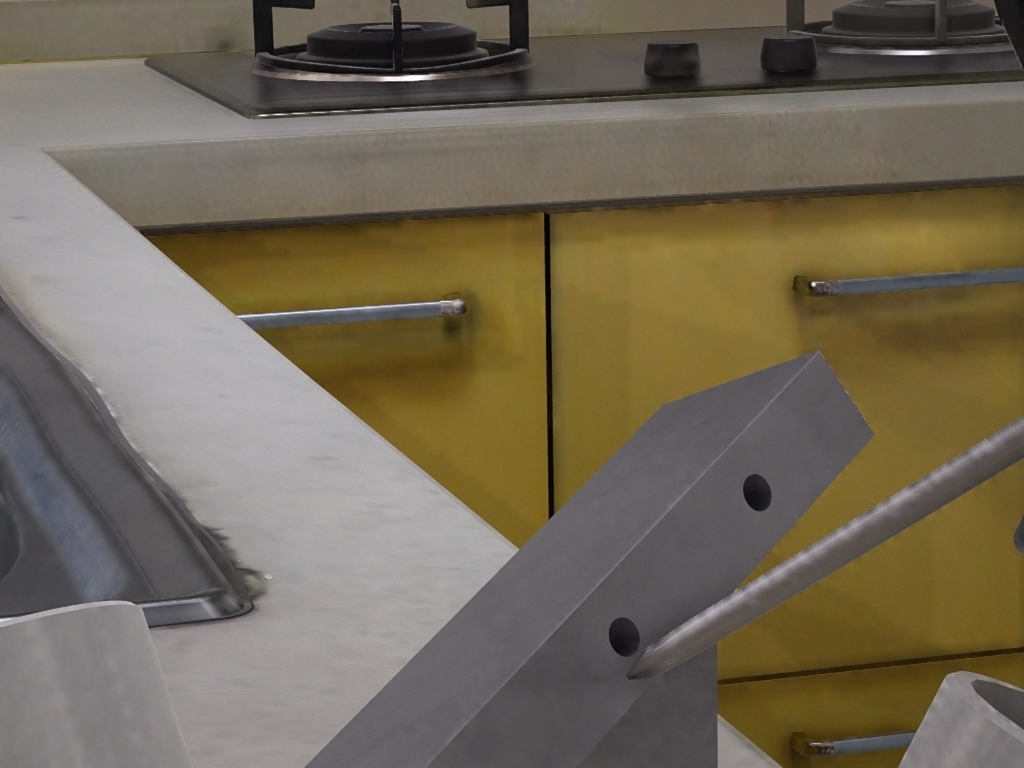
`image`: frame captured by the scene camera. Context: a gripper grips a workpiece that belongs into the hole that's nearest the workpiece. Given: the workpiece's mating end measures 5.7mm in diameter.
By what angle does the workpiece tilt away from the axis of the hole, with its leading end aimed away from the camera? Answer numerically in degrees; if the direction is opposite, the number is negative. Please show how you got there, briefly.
If it were straight, the workpiece would be seen about 41° from end-on
It's seen about 60° from end-on
Its rear end leans 60 - 41 = 19° away from the camera, so its leading end points towards the camera
=> -19

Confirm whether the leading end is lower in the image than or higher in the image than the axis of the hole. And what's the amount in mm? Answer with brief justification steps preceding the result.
Leading end at (627, 676), hole at (624, 637)
Gap along the axis ≈ 2.7 mm
Pushed straight in, it lands at (618, 679)
Its miss has a component of 39.4 px down in the image
Scale that way ≈ 5.8 px/mm
Offset = 39.4 / 5.8 = 6.8 mm
=> lower, 6.8 mm

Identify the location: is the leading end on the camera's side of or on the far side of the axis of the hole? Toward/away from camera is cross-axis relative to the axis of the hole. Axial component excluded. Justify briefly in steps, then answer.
Leading end at (627, 676), hole at (624, 637)
Gap along the axis ≈ 2.7 mm
Pushed straight in, it lands at (618, 679)
Its miss has a component of 16.5 px towards the camera
Scale that way ≈ 4.38 px/mm
Offset = 16.5 / 4.38 = 3.8 mm
=> camera's side

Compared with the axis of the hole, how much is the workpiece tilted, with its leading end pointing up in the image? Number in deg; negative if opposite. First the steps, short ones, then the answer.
Leading end at (627, 676)
50 mm back along its center line: (853, 539)
If it were straight, that would be at (827, 628)
The difference has a component of 80.3 px up in the image
At about 6.22 px/mm, that's 80.3 / 6.22 = 12.9 mm
Its rear end leans asin(12.9 / 50) = 15° that way, so its leading end points down in the image
=> -15

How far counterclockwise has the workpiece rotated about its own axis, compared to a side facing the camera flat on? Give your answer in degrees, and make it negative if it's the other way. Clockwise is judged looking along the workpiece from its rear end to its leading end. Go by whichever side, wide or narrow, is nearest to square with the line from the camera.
16
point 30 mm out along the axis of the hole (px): (738, 607)
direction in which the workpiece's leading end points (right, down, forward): [-0.72, 0.50, 0.48]
